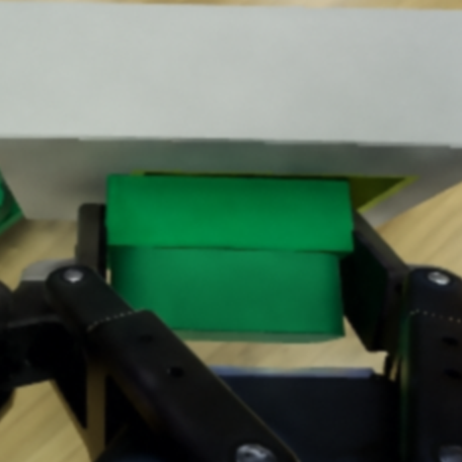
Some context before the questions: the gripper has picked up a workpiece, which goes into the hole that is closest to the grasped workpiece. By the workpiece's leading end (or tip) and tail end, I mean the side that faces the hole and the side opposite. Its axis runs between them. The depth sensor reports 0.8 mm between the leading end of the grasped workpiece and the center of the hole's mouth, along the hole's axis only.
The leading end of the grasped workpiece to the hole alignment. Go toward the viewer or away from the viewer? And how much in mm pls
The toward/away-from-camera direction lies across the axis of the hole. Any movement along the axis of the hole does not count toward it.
away, 2.6 mm
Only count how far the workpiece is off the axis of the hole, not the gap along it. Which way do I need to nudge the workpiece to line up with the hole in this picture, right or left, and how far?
Right, 11.4 mm
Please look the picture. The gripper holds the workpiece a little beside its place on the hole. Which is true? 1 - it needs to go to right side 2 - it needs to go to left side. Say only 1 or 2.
1
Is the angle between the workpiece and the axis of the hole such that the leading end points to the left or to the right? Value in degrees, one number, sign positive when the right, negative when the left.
0
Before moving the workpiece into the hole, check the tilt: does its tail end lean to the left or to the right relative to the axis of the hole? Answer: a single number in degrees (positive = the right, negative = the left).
0
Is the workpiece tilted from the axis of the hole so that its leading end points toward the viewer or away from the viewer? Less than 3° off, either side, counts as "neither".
neither
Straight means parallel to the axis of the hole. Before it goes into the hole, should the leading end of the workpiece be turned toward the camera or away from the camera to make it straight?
toward
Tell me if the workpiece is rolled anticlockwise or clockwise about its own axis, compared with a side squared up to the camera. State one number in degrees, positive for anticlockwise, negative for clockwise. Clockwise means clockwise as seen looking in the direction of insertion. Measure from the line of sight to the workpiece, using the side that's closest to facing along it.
-11
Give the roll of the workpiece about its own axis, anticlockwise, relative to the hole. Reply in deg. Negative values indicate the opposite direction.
0
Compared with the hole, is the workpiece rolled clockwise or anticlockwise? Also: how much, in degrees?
0°
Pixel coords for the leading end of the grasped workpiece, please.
[217, 196]
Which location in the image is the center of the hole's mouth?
[258, 194]
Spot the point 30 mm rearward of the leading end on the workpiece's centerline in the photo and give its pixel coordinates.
[220, 302]
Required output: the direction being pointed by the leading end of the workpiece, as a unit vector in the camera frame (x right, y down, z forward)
[0.03, -0.95, 0.31]
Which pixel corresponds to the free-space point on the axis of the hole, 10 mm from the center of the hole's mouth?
[259, 228]
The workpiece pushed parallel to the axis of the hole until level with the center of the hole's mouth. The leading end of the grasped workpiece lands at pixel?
[217, 193]
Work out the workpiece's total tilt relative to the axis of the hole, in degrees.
2°
